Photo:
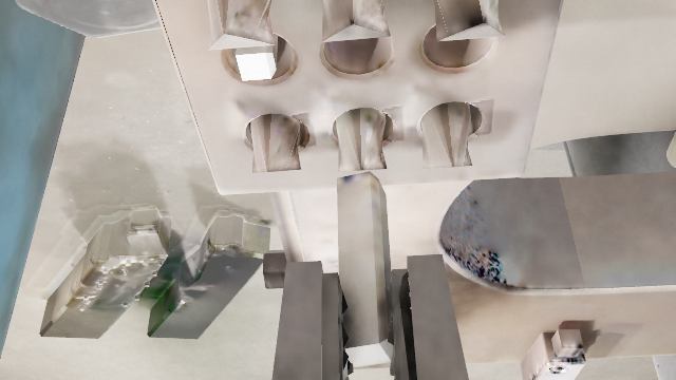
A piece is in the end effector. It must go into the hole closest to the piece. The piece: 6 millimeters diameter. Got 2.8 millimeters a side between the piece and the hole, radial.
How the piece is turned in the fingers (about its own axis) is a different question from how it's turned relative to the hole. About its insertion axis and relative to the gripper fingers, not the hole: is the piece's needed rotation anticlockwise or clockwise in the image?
clockwise
